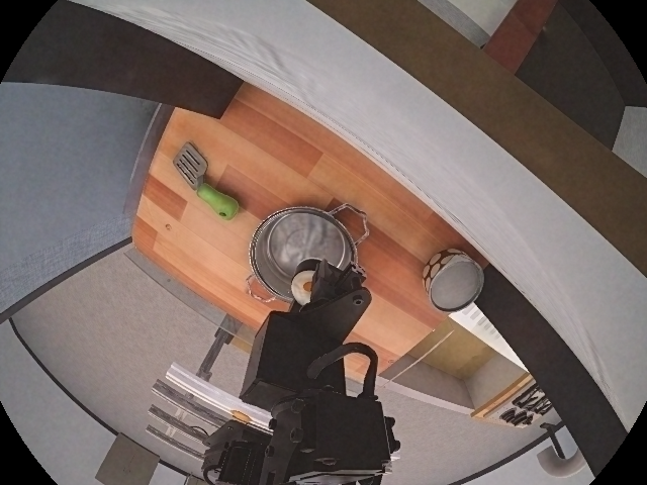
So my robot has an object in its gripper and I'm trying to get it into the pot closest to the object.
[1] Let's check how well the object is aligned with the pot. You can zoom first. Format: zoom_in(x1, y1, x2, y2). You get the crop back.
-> zoom_in(200, 110, 440, 350)
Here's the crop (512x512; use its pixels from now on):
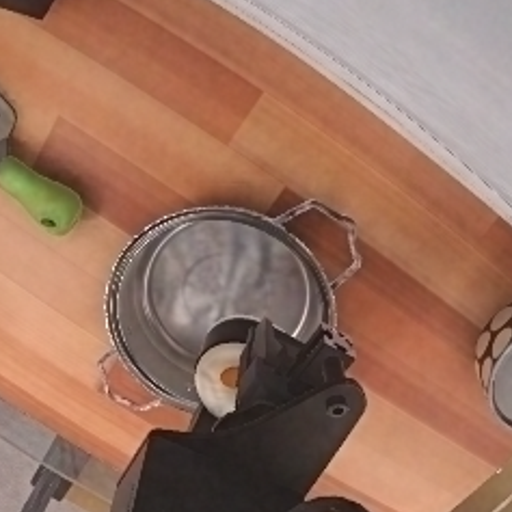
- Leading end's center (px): (250, 353)
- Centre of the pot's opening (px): (217, 323)
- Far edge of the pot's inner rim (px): (197, 413)
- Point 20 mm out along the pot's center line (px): (209, 346)
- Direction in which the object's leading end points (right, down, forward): [0.07, -0.39, 0.92]
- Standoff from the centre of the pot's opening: 1.37 cm
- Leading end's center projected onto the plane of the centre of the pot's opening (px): (253, 337)
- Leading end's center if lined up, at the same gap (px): (212, 338)
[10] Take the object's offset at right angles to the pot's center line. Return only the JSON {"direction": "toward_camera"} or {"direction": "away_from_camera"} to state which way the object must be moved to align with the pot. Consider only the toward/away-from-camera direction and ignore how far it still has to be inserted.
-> {"direction": "toward_camera"}
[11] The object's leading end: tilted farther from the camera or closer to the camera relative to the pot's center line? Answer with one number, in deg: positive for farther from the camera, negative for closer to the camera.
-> -1
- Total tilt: 1°
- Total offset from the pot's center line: 1.62 cm
